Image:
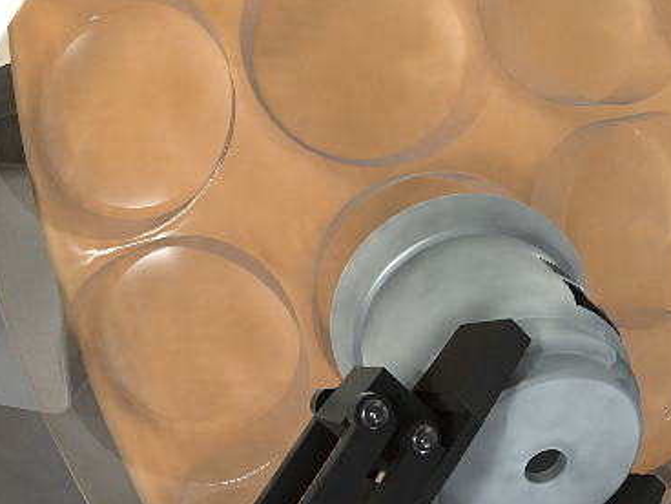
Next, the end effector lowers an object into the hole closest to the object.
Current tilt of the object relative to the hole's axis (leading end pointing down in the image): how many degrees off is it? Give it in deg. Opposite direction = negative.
-6
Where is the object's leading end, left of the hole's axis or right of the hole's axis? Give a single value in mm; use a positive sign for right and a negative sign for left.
0.3
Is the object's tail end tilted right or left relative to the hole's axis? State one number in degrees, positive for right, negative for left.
-6
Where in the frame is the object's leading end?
[463, 321]
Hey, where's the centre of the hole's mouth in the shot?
[444, 302]
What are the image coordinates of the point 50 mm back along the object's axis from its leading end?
[504, 395]
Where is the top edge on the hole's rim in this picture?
[445, 171]
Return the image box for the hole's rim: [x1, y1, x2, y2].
[311, 174, 559, 418]
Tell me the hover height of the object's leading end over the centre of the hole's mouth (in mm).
22.3 mm
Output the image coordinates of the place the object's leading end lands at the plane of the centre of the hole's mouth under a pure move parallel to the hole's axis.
[445, 304]
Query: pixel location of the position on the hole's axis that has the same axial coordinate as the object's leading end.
[462, 320]
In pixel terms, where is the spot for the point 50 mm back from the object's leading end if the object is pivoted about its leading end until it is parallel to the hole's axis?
[523, 377]
